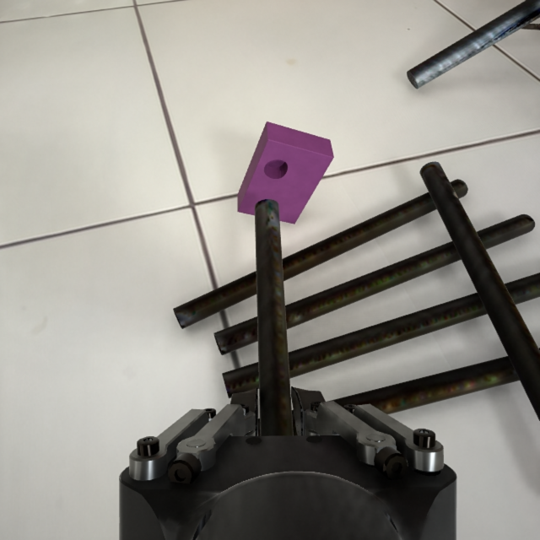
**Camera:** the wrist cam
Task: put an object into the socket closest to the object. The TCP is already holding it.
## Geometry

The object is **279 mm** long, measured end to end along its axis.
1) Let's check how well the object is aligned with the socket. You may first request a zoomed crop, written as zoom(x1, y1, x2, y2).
zoom(200, 110, 360, 270)
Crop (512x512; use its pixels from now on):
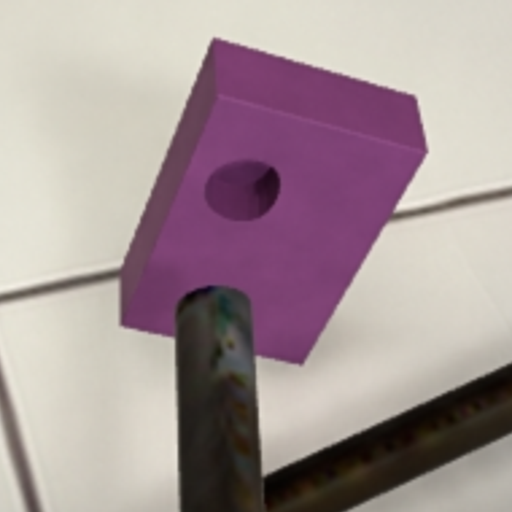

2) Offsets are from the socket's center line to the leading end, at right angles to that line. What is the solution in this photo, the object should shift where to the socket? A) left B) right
B

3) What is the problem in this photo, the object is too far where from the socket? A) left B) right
A

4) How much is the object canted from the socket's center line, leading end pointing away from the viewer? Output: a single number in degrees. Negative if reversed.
-3

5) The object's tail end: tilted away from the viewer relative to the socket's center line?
yes

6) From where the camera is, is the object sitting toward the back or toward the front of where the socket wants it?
back

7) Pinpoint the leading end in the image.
(214, 312)

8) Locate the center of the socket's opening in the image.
(244, 190)

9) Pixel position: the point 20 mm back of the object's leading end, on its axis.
(217, 380)

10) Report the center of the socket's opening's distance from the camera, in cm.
32.9 cm

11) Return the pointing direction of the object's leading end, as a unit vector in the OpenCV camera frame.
[-0.04, -0.84, 0.55]

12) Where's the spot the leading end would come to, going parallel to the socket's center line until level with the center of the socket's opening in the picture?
(208, 208)

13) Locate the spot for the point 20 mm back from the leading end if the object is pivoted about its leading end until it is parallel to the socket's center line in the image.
(218, 377)

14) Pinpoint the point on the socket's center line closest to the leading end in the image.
(253, 294)
